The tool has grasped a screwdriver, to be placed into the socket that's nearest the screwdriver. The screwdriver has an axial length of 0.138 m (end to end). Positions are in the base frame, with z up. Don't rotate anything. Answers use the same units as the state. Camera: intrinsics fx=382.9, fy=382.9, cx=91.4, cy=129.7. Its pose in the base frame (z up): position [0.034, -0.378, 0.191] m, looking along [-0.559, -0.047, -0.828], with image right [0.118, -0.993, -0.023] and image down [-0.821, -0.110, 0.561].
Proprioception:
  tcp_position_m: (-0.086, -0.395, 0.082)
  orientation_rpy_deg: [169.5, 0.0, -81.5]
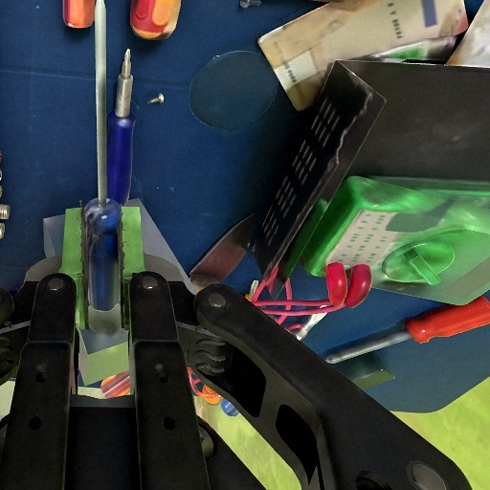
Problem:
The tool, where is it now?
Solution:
(-0.086, -0.395, 0.082)
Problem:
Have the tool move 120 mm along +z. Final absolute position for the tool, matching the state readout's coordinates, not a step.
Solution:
(-0.086, -0.395, 0.202)
